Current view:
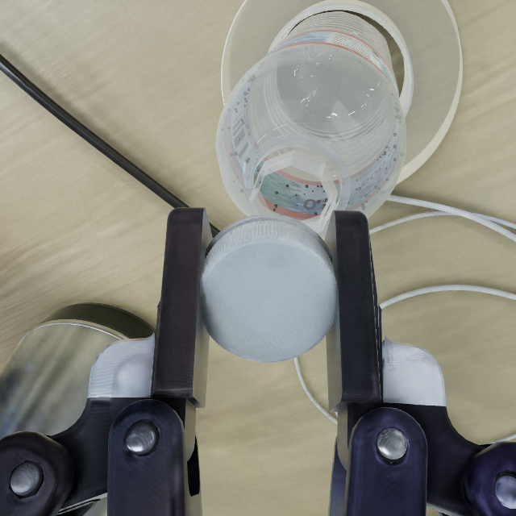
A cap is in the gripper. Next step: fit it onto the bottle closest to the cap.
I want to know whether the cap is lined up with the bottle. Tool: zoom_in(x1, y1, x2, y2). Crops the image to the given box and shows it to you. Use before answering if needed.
zoom_in(140, 120, 400, 380)
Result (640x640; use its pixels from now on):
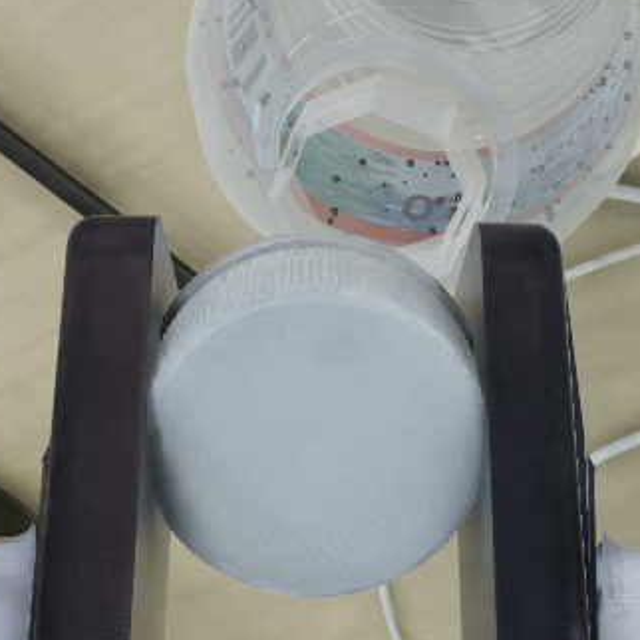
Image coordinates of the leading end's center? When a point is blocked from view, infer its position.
[313, 389]
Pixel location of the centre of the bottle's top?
[372, 202]
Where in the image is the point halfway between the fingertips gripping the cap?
[315, 261]
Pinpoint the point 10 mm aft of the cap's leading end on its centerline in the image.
[313, 441]
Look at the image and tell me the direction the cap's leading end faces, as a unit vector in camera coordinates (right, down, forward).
[0.02, -0.37, 0.93]
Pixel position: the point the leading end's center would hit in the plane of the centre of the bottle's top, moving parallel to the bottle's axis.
[367, 222]
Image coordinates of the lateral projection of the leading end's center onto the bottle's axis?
[319, 366]
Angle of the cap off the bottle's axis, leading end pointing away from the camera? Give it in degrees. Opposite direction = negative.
11
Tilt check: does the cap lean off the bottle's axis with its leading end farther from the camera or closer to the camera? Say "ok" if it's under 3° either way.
Farther
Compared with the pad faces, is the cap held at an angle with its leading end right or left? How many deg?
0°
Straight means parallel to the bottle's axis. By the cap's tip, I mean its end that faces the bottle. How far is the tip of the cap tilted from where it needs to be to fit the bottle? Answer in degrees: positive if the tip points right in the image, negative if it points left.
-7°
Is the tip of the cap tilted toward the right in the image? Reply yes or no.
no
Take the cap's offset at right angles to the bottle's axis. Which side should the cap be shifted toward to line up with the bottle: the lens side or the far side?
the lens side
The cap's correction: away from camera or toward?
Toward the camera.
